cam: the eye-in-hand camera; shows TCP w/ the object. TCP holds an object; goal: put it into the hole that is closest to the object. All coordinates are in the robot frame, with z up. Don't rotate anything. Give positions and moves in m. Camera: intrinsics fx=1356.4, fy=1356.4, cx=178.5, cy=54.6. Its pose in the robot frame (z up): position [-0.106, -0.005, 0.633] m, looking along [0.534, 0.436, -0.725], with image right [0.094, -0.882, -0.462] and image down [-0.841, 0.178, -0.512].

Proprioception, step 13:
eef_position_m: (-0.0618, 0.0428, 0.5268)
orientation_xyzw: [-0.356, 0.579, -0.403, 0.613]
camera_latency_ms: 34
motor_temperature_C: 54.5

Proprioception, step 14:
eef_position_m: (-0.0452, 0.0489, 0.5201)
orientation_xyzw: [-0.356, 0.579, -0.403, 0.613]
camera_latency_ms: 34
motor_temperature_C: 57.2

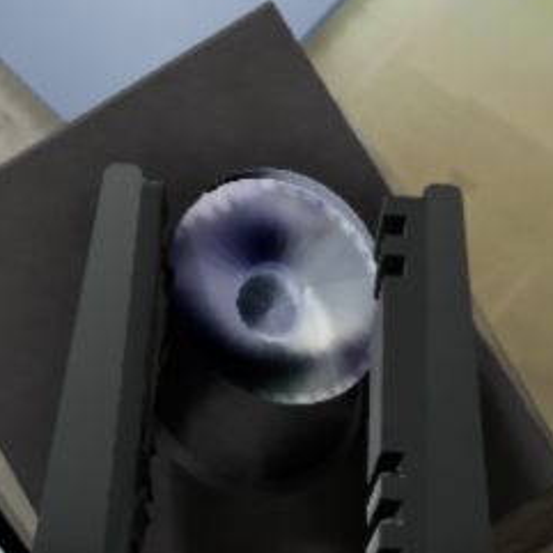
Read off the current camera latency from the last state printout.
34 ms
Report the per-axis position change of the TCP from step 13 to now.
(0.0166, 0.0061, -0.0067)
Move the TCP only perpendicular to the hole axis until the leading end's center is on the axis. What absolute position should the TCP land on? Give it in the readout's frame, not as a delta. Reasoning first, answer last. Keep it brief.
Now at (-0.0452, 0.0489, 0.5201)
Move by (-0.0097, 0.0055, -0.0026)
x: -0.0452 - 0.0097 = -0.0549
y: 0.0489 + 0.0055 = 0.0544
z: 0.5201 - 0.0026 = 0.5175
=> (-0.0549, 0.0544, 0.5175)
